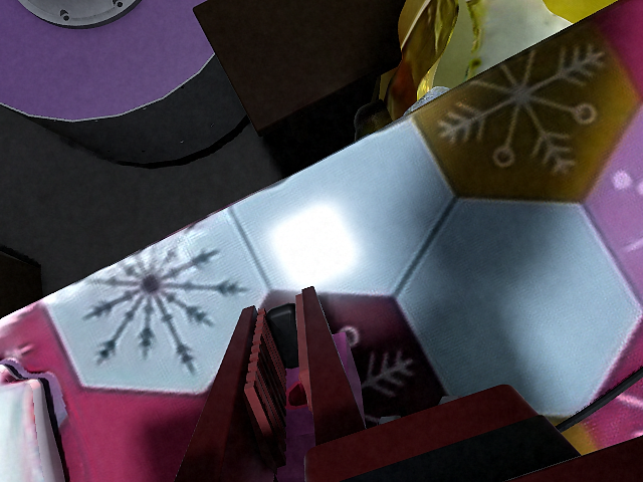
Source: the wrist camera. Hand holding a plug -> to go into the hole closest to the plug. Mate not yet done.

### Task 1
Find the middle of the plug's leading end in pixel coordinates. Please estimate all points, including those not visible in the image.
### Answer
[300, 364]
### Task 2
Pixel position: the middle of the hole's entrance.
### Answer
[310, 391]
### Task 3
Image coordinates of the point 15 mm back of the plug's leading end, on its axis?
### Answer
[284, 320]
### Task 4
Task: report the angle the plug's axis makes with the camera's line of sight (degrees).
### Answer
64°
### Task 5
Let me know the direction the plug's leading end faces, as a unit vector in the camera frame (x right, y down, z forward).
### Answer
[0.31, 0.93, 0.20]
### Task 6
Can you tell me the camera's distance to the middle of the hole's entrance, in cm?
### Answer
14.1 cm
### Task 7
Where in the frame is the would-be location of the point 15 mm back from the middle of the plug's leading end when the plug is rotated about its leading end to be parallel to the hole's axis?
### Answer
[286, 323]
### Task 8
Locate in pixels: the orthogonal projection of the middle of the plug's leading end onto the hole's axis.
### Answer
[297, 357]
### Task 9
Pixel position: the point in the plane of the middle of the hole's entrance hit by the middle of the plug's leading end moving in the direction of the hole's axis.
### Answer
[313, 399]
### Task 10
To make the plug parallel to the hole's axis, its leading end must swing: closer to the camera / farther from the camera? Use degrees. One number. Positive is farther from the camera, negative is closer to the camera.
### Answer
9
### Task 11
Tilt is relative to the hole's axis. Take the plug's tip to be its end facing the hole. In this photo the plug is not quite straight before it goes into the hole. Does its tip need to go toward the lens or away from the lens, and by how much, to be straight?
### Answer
Away from the lens, 9°
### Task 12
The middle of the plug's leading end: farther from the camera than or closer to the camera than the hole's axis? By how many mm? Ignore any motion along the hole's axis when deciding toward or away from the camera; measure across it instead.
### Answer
Closer, 4.2 mm
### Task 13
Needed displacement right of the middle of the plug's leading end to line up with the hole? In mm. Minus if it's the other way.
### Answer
-0.2
